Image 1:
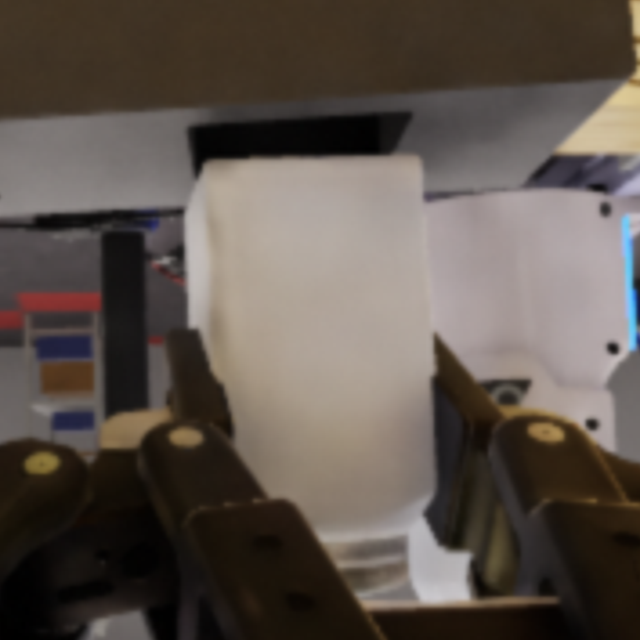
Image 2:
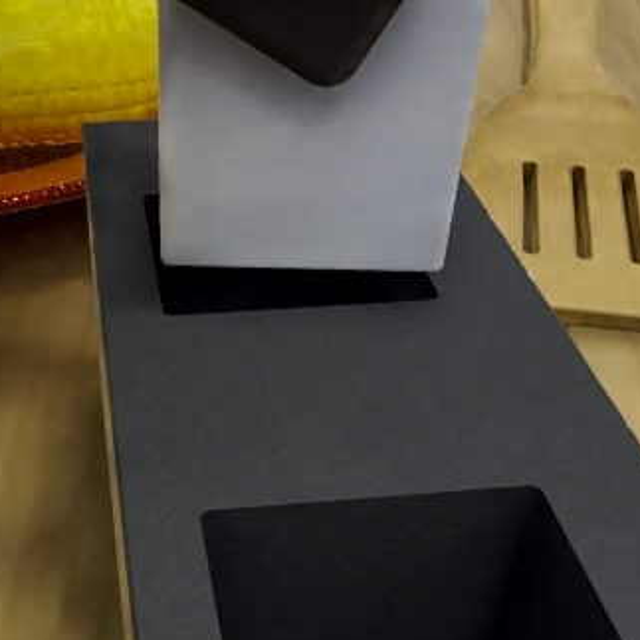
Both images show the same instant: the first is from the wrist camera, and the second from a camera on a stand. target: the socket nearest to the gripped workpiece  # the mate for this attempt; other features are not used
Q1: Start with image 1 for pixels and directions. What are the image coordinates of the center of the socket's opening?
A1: (292, 153)

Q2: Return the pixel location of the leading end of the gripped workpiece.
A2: (290, 185)

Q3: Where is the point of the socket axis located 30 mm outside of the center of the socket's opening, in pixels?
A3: (301, 328)

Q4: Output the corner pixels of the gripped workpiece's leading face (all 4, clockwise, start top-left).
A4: (203, 158), (422, 152), (361, 207), (183, 212)

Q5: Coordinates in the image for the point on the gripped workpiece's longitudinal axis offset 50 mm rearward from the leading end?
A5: (306, 479)

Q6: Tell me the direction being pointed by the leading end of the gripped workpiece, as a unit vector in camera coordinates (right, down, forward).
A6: [-0.03, -0.99, 0.12]

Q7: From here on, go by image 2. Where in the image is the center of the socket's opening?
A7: (281, 243)

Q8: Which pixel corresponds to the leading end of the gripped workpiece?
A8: (296, 209)

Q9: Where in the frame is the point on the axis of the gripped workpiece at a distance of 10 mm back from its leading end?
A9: (302, 137)

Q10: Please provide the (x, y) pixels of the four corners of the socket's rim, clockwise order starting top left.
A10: (142, 194), (379, 182), (441, 299), (163, 316)

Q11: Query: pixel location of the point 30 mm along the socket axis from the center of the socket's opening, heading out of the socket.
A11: (293, 13)

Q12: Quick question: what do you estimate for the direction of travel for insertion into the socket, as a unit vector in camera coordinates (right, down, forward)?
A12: [0.00, 0.72, 0.69]

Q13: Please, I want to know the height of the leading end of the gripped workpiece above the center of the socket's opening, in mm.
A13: 5.1 mm

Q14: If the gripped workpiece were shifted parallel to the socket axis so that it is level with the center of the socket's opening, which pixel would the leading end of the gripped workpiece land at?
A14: (294, 244)

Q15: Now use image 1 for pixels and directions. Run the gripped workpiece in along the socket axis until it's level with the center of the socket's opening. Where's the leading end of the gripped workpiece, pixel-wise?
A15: (289, 157)

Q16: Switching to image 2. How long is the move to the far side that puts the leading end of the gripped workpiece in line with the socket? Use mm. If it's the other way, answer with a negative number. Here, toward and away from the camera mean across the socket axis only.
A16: 0.1

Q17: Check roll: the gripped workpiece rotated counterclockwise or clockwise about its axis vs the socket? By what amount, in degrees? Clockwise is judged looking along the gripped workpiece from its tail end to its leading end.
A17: Clockwise, 8 degrees

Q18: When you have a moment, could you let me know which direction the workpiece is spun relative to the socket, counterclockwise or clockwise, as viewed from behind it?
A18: Clockwise
